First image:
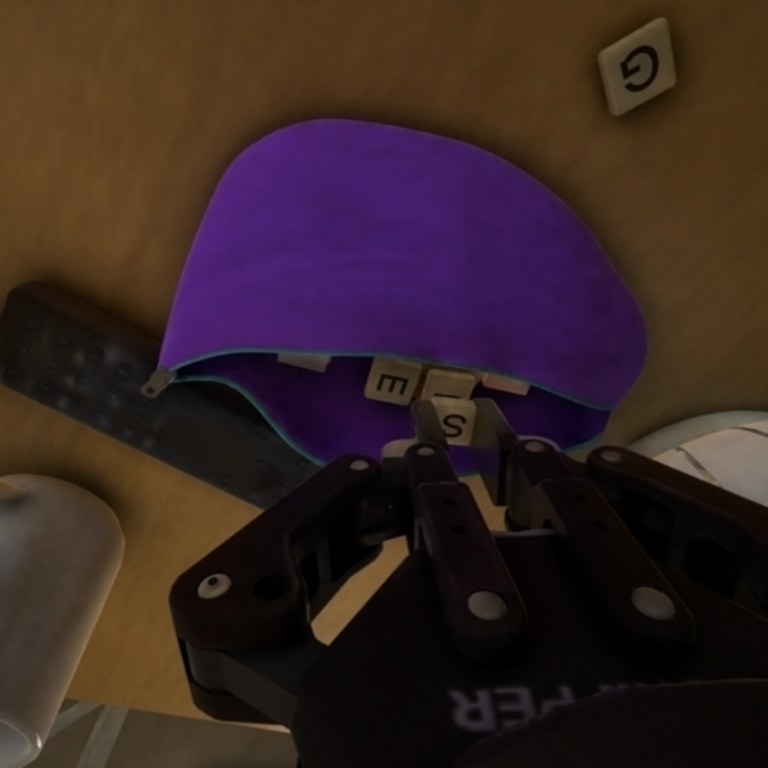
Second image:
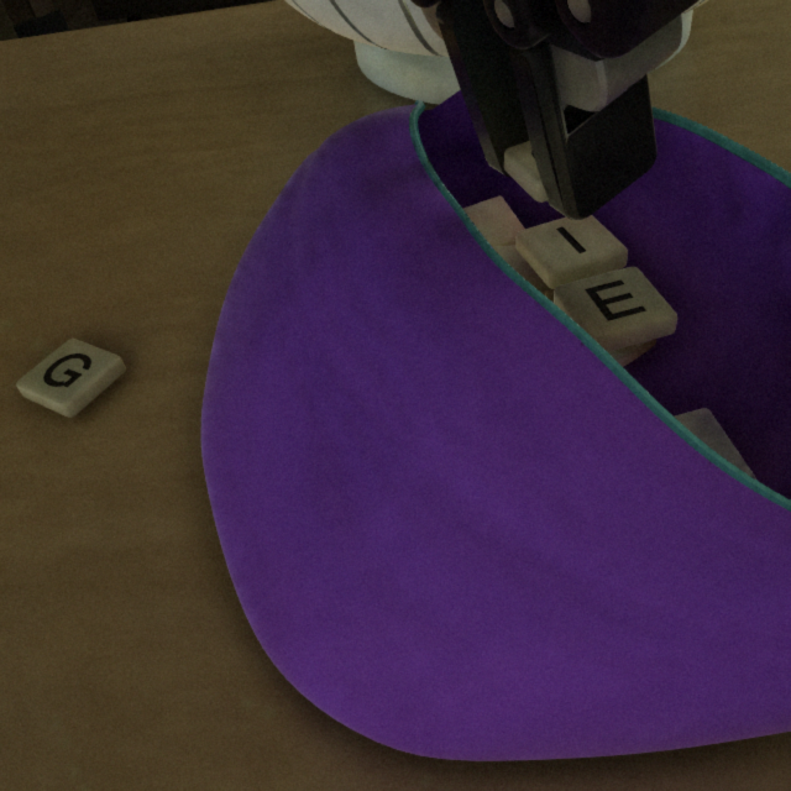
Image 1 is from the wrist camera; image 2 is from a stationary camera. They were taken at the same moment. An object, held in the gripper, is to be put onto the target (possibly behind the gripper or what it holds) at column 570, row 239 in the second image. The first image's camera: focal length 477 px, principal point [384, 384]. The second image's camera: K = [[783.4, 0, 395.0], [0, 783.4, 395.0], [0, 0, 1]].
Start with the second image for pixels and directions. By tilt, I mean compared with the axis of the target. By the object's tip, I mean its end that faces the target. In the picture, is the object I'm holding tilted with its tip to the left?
Yes

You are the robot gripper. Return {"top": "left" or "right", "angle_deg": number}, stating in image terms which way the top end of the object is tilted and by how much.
{"top": "right", "angle_deg": 3}

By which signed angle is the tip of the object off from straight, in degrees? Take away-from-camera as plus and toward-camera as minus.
-2°

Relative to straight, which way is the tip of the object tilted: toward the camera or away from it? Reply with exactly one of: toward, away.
toward

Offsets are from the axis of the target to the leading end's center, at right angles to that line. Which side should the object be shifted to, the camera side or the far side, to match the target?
The far side, 4.8 mm.

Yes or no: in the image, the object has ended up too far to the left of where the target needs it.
Yes
